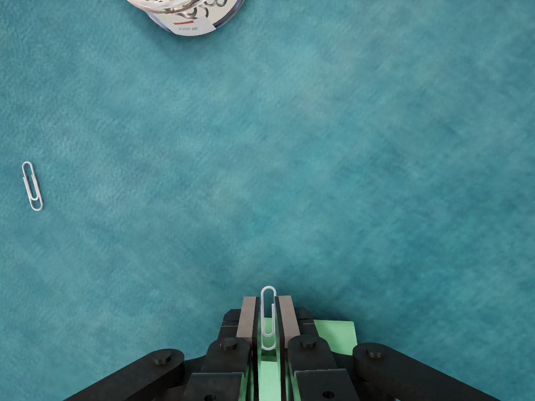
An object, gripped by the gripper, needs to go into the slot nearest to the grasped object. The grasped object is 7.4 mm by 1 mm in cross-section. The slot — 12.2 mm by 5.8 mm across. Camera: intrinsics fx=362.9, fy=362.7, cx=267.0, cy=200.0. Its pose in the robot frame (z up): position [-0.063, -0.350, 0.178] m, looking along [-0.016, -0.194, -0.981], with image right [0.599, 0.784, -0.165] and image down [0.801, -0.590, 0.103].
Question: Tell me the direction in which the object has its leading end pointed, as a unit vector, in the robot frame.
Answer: [0.81, -0.59, -0.01]

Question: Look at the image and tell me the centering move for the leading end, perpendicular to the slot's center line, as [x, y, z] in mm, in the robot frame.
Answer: [0.1, 0.2, 0.2]

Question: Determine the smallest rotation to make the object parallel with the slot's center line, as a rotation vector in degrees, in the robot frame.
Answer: [0, -1, 0]

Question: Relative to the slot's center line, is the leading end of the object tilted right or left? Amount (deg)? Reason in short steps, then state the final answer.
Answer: Leading end at (268, 350)
20 mm back along its center line: (267, 304)
If it were straight, that would be at (267, 304)
The difference has a component of 0.1 px right
At about 2.41 px/mm, that's 0.1 / 2.41 = 0.0 mm
Its back end leans asin(0.0 / 20) = 0° that way
Answer: 0°

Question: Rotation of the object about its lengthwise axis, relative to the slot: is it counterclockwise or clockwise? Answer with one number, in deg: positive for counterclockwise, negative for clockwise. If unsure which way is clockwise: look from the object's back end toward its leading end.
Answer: +18

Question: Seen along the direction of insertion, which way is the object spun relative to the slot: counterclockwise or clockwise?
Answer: It's spun counterclockwise.

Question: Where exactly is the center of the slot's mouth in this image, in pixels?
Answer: (269, 352)

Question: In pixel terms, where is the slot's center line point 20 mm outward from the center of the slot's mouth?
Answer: (268, 306)

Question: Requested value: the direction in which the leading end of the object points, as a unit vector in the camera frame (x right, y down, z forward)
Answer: [0.03, 0.99, 0.11]

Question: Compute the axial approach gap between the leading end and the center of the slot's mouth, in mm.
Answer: 0.9 mm

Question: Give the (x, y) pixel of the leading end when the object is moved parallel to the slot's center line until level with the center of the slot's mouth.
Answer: (269, 352)
